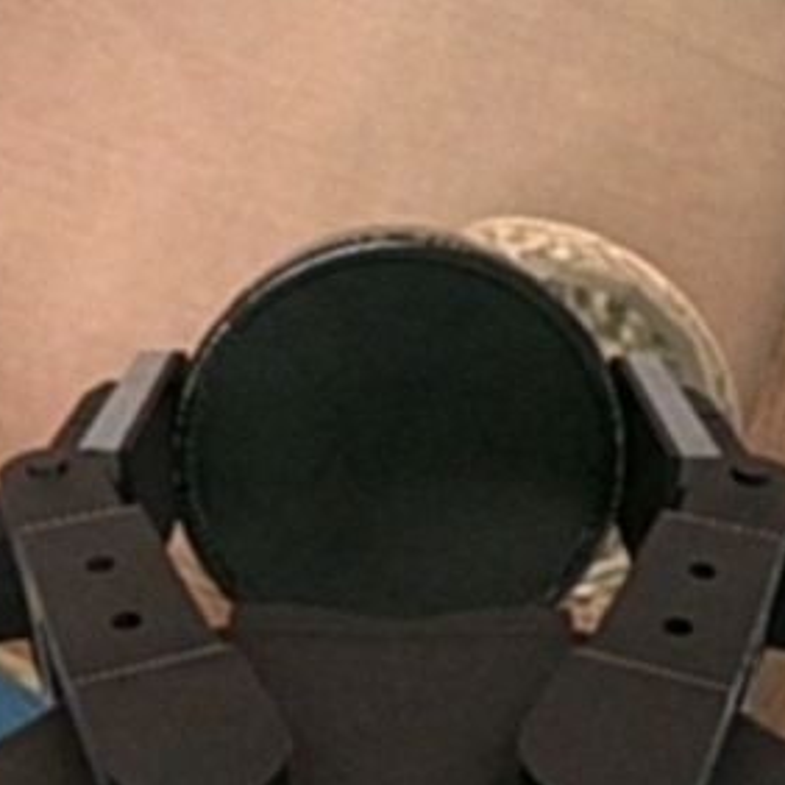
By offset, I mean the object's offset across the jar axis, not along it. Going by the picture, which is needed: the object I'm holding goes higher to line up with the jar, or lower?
higher

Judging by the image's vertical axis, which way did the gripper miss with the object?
Down

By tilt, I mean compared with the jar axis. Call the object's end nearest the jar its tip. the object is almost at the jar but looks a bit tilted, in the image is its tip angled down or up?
its tip is angled up.

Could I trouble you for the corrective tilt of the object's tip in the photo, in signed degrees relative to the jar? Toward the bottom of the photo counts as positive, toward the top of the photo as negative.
+19°

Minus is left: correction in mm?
29.6 mm

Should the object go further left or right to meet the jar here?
right
